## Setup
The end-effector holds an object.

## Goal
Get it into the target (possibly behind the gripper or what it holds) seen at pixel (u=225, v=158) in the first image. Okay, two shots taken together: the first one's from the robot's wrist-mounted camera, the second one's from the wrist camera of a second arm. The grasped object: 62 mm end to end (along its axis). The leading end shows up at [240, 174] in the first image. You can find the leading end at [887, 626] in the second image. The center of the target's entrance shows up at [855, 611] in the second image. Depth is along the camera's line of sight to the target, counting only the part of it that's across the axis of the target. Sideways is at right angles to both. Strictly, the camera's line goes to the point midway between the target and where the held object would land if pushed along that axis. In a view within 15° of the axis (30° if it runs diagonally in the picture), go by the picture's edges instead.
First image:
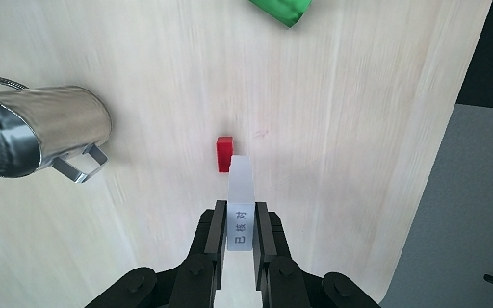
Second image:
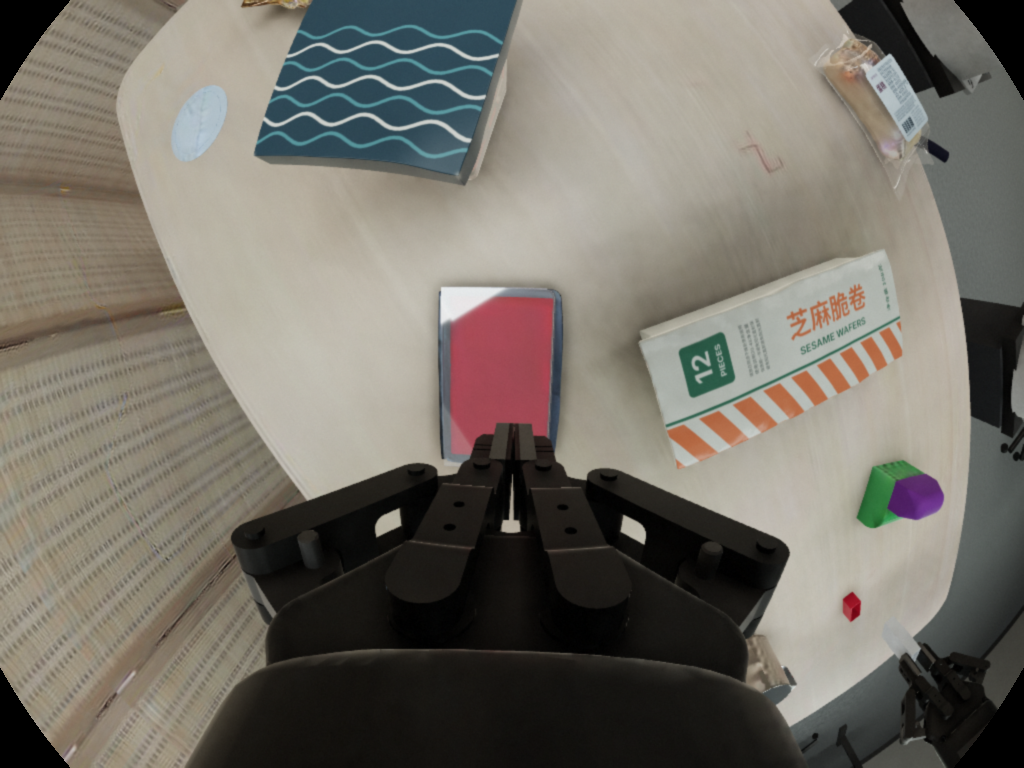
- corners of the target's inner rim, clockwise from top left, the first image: [216, 143], [231, 143], [232, 171], [219, 172]
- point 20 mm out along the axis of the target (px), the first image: [223, 165]
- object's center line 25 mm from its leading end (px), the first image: [240, 190]
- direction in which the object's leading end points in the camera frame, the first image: [-0.03, -0.39, 0.92]
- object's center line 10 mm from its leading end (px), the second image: [891, 631]
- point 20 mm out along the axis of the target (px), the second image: [863, 621]
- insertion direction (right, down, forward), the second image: [0.03, -0.24, 0.97]
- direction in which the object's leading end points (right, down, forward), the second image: [0.03, -0.25, 0.97]
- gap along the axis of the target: 53.0 mm
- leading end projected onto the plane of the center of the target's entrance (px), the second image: [865, 601]
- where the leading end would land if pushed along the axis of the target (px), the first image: [239, 151]

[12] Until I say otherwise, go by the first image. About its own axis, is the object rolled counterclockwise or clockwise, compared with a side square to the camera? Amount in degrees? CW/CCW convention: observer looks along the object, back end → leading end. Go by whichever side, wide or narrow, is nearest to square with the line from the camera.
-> 2° clockwise

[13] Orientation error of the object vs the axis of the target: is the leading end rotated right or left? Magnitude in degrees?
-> 1° right

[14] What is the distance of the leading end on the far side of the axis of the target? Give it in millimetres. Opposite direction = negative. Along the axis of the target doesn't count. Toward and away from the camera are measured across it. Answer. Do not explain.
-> -9.6

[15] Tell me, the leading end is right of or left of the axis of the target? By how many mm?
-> 15.6 mm right

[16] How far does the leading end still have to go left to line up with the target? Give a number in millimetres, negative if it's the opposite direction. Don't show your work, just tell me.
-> 15.6

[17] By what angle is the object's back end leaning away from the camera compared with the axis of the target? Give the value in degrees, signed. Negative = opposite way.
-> 0

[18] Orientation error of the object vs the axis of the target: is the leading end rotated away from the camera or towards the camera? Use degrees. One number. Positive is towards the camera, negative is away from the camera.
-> 0

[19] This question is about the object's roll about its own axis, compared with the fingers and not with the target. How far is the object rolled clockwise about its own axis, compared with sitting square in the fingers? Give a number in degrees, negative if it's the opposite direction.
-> -2
